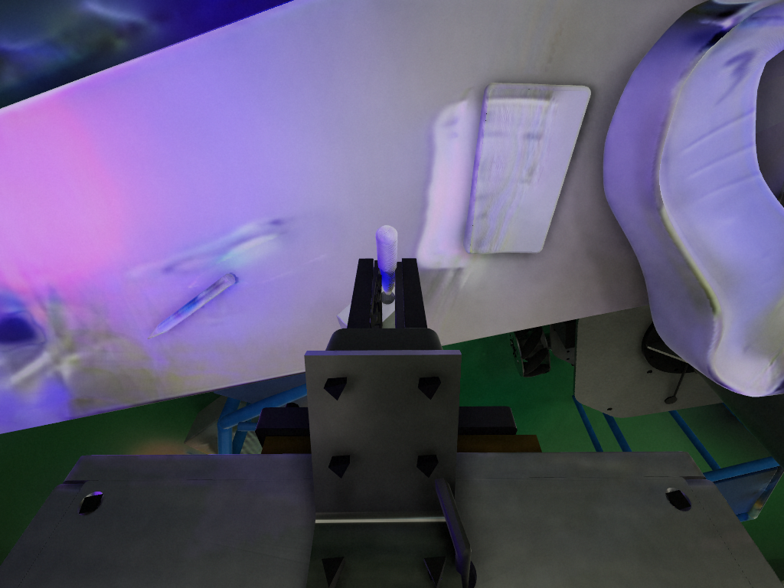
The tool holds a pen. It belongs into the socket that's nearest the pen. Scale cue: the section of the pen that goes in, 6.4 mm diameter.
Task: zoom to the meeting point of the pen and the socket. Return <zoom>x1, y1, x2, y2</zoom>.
<zoom>350, 250, 450, 350</zoom>
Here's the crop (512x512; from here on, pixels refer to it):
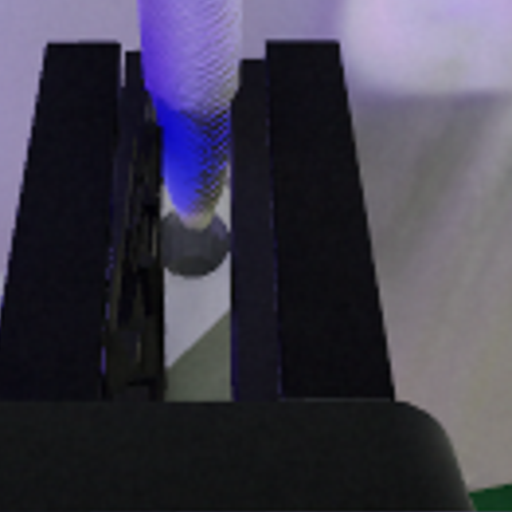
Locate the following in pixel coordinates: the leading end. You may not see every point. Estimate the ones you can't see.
[196, 217]
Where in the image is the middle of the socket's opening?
[191, 241]
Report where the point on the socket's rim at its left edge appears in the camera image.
[152, 240]
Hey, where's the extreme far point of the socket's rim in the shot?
[192, 205]
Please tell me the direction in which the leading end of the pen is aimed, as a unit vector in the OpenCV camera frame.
[0.00, 0.34, 0.94]
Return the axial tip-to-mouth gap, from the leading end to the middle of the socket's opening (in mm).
24.0 mm
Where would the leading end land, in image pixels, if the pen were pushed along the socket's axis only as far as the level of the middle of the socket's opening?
[194, 300]
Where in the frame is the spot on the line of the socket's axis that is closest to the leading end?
[192, 153]
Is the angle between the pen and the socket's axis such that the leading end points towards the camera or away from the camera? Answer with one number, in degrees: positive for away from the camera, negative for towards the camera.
+3
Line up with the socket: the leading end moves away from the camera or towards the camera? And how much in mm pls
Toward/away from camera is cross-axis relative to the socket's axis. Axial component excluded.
away, 7.2 mm
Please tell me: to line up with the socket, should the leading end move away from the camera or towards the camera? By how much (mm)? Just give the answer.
away, 7.2 mm
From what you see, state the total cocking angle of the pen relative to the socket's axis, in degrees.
3 degrees
